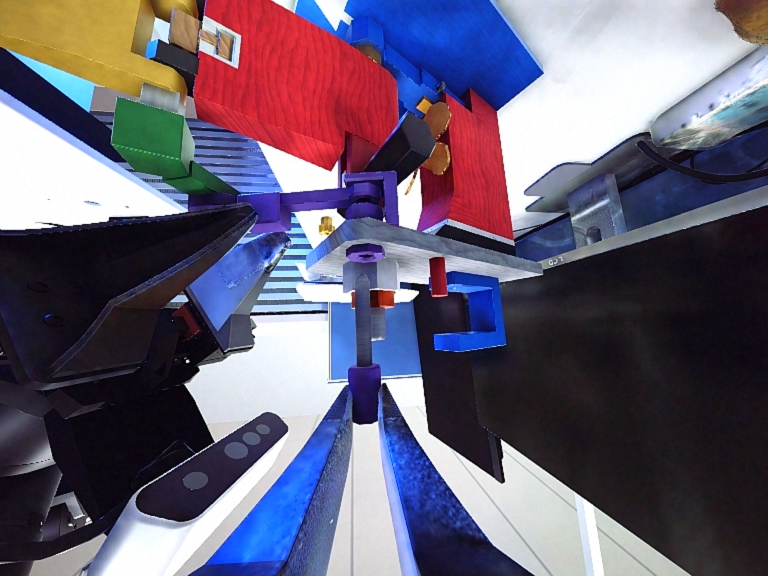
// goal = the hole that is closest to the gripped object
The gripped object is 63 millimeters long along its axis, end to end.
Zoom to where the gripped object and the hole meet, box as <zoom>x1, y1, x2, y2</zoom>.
<zoom>300, 230, 410, 340</zoom>
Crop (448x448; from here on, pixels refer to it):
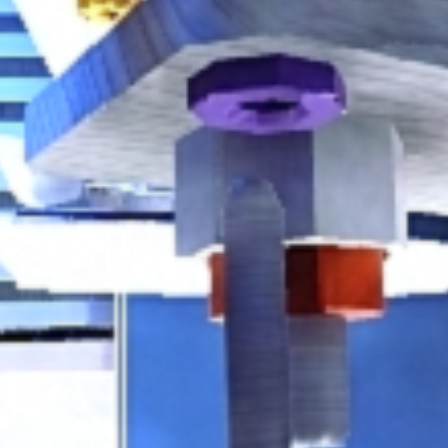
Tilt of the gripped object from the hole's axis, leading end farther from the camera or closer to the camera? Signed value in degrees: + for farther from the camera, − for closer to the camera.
0
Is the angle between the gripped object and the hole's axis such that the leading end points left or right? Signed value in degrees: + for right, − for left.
-1
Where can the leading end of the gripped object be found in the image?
(251, 179)
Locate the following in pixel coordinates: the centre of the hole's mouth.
(268, 112)
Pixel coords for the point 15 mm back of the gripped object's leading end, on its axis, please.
(255, 309)
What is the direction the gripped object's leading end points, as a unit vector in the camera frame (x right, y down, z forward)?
[-0.05, -0.99, 0.15]
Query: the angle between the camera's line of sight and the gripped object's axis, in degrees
78
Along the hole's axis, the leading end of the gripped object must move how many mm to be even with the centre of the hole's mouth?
9 mm
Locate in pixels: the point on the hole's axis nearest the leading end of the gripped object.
(270, 187)
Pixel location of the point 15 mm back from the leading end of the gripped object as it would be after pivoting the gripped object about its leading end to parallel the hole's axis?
(254, 309)
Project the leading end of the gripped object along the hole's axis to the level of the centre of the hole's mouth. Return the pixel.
(249, 101)
